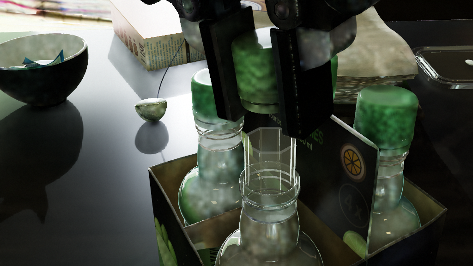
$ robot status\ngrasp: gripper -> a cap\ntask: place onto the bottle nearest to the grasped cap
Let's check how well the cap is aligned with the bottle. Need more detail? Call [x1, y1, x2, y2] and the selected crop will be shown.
[140, 20, 350, 230]
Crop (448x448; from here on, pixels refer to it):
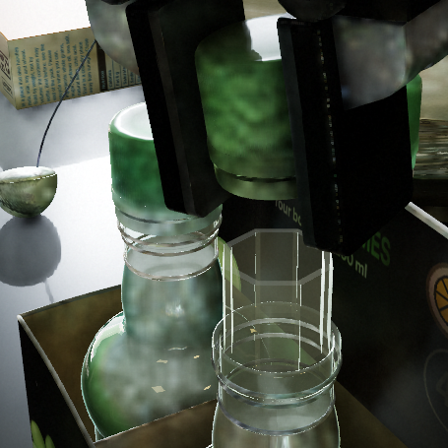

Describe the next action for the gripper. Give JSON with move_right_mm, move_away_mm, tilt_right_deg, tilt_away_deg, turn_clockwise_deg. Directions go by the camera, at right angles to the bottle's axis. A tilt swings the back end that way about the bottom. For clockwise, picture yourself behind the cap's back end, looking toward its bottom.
{"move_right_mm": -1.8, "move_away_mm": 0.6, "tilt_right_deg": 8, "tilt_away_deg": -1, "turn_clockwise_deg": 0}

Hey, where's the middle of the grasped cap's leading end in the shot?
[289, 165]

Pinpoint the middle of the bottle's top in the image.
[277, 255]

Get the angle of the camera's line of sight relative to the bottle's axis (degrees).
58.7

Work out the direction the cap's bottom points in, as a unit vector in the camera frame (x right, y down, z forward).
[0.16, 0.86, 0.48]

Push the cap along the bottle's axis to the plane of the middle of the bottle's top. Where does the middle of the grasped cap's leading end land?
[287, 257]

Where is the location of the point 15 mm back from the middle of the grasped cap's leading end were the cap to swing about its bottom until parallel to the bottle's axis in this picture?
[290, 82]
